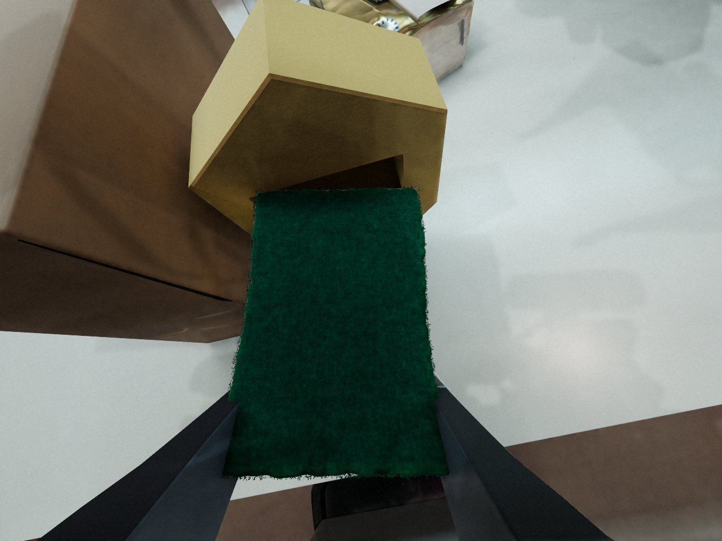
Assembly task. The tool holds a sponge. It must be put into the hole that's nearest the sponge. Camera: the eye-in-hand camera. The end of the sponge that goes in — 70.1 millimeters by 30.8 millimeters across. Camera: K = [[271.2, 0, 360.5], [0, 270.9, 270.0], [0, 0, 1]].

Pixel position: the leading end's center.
(339, 205)

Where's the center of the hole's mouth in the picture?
(333, 197)

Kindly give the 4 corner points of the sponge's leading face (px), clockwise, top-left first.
(254, 186), (418, 182), (408, 221), (276, 224)

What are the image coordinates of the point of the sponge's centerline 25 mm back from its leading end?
(339, 254)

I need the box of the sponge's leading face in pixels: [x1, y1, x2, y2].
[254, 182, 418, 224]

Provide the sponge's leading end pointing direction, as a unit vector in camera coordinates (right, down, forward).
[-0.01, -0.93, 0.37]

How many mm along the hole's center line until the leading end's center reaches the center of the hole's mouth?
7.7 mm

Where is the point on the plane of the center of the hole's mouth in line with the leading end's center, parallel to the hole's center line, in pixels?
(337, 192)

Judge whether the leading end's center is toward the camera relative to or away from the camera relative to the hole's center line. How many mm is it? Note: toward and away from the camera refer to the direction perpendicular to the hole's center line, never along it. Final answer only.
3.2 mm toward

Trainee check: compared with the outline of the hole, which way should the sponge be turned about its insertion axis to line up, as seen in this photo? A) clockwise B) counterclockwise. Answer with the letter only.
B

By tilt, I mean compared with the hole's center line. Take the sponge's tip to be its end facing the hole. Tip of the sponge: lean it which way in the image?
Left

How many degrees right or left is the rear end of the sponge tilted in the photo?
9° left.

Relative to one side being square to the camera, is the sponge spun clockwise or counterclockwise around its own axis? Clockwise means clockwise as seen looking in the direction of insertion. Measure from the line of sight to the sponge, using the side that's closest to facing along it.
counterclockwise

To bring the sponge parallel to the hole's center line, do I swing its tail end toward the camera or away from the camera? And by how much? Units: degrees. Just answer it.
1 degree away
